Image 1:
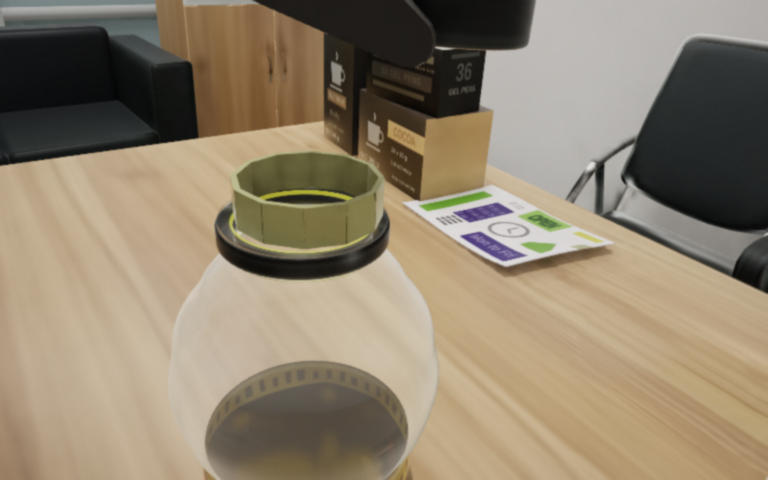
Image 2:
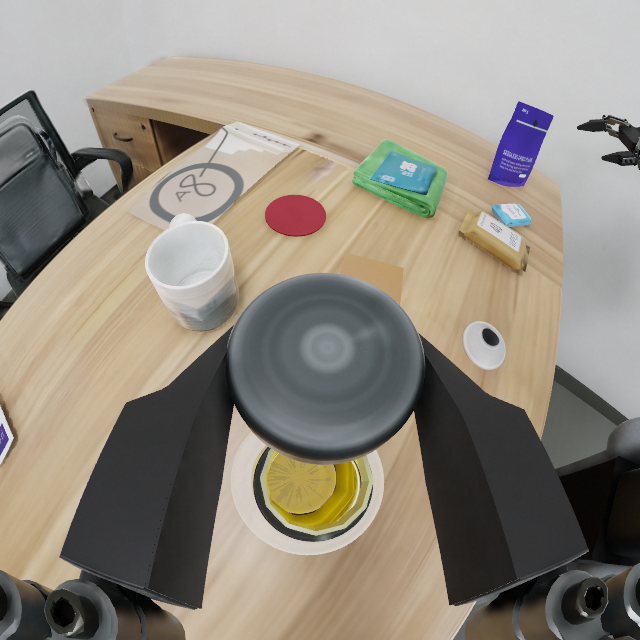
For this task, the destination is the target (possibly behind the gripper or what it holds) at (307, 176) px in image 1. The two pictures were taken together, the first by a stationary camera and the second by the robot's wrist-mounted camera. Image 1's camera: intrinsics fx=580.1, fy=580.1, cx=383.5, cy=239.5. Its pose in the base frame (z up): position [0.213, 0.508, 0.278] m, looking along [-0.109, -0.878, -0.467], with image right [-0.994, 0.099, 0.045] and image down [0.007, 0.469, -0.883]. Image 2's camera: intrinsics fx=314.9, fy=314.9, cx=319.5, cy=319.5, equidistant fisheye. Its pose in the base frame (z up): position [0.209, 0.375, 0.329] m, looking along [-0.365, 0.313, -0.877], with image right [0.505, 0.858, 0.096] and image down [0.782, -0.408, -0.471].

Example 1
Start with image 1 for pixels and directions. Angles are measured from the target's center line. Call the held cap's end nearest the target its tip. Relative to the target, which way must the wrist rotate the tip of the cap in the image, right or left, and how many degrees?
Right, 4 degrees
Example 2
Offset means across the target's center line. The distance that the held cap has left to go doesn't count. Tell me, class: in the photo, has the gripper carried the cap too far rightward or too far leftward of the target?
It has carried it too far rightward.
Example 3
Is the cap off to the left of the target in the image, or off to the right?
It's off to the right.
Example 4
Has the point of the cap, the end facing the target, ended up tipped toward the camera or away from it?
Toward the camera
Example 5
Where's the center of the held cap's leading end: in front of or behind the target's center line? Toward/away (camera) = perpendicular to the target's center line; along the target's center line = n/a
in front
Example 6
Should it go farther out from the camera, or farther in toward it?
Farther out from the camera, 9.4 mm.
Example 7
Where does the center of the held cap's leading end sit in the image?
[419, 32]
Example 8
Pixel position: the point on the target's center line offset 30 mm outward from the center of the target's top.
[305, 40]
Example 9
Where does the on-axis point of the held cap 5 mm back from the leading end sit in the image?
[423, 3]
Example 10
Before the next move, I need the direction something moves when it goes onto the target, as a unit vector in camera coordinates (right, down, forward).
[-0.04, 0.88, 0.47]
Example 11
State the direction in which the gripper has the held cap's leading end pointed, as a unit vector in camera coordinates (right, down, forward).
[-0.11, 0.90, 0.43]
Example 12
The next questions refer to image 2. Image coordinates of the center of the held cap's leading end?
[324, 373]
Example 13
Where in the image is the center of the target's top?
[317, 481]
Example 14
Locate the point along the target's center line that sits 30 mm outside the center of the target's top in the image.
[330, 483]
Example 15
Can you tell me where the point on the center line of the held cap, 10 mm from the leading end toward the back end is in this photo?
[326, 355]
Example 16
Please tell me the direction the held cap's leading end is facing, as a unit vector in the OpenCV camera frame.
[-0.04, 0.51, 0.86]
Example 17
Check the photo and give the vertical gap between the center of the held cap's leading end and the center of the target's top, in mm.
33.9
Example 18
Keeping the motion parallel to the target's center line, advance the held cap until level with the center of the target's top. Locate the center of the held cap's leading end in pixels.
[312, 406]
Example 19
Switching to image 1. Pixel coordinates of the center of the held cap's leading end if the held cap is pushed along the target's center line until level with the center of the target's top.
[408, 195]
